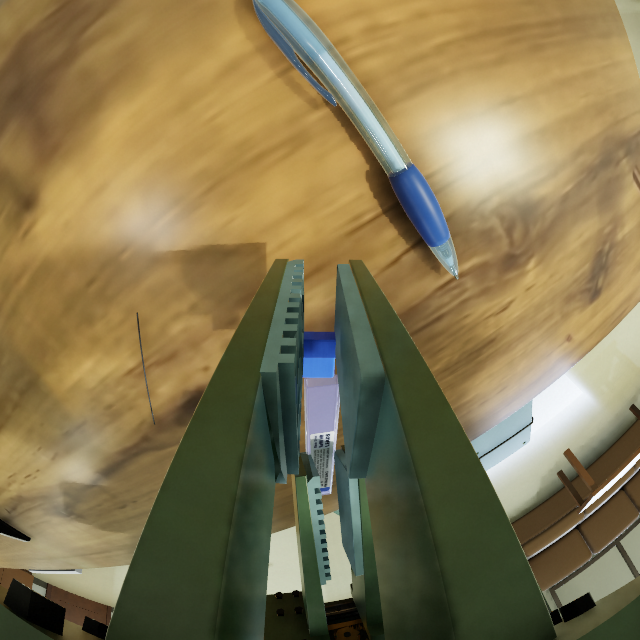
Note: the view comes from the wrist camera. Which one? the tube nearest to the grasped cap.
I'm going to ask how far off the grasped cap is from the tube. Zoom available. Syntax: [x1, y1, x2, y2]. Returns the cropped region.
[270, 330, 370, 430]
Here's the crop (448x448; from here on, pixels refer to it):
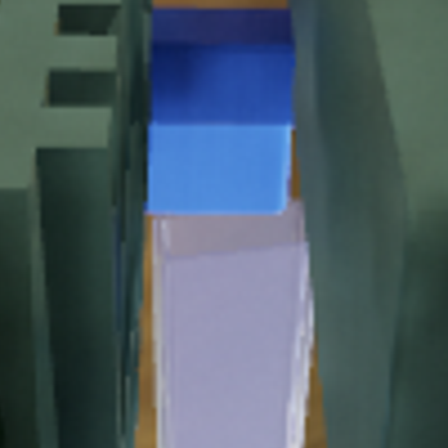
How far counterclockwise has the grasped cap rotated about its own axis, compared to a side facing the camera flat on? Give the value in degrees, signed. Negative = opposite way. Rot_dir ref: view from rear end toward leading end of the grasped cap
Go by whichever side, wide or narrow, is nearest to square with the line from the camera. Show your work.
Across its leading end, its midline runs from (137, 198) to (286, 199)
Square to the camera, that would run from (138, 197) to (286, 200)
So it's rolled about 1° counterclockwise
Final answer: +1
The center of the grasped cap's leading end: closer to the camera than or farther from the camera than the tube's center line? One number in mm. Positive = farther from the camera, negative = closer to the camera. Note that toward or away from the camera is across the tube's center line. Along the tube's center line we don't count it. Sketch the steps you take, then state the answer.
Leading end at (212, 199), tube at (235, 229)
Gap along the axis ≈ 4.2 mm
Pushed straight in, it lands at (211, 247)
Its miss has a component of 18.2 px closer to the camera
Scale that way ≈ 10.39 px/mm
Offset = 18.2 / 10.39 = 1.8 mm
Final answer: -1.8
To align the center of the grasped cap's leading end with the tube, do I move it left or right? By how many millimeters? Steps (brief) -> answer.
Leading end at (212, 199), tube at (235, 229)
Gap along the axis ≈ 4.2 mm
Pushed straight in, it lands at (211, 247)
Its miss has a component of 23.7 px left
Scale that way ≈ 15.35 px/mm
Offset = 23.7 / 15.35 = 1.5 mm
Final answer: Right, 1.5 mm
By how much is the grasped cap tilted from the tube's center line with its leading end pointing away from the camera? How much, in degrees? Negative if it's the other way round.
-4
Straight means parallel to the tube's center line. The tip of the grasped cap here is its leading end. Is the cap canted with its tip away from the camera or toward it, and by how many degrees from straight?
Tip toward the camera, 4°
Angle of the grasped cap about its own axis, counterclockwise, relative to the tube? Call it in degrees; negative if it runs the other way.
-10
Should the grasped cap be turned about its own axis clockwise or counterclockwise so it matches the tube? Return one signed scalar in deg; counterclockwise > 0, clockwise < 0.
+10
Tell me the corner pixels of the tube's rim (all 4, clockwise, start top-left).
(159, 218), (299, 202), (312, 239), (168, 257)
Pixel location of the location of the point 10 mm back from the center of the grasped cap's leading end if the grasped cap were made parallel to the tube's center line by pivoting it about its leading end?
(213, 71)
